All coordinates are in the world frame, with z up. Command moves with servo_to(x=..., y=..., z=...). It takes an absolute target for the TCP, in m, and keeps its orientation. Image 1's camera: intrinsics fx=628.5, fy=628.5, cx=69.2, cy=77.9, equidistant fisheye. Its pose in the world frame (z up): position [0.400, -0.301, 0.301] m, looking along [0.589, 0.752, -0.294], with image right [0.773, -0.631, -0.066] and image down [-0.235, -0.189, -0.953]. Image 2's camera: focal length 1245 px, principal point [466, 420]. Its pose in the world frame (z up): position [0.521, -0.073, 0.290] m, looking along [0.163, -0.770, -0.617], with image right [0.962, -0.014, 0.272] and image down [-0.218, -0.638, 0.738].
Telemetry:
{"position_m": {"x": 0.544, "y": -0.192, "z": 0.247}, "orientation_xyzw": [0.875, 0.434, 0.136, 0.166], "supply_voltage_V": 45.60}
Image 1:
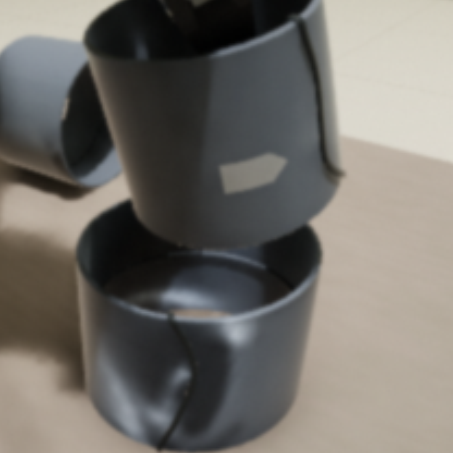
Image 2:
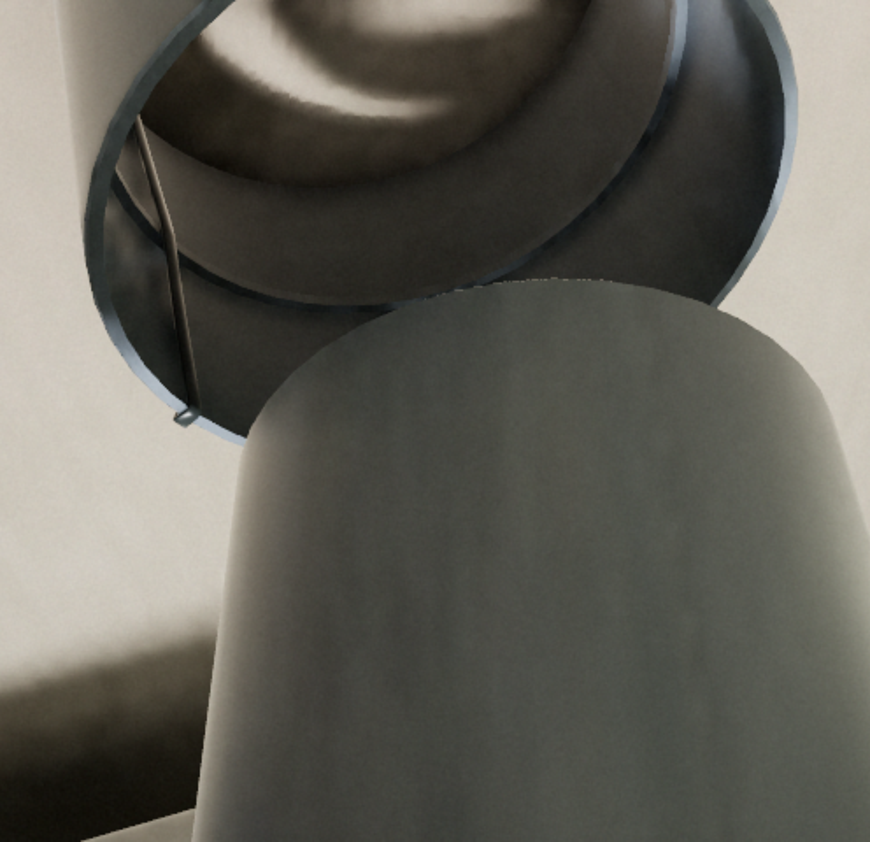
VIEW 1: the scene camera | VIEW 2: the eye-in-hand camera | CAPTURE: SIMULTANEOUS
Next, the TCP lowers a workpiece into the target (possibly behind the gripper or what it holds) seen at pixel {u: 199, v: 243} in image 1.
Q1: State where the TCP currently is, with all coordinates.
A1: {"x": 0.544, "y": -0.192, "z": 0.247}
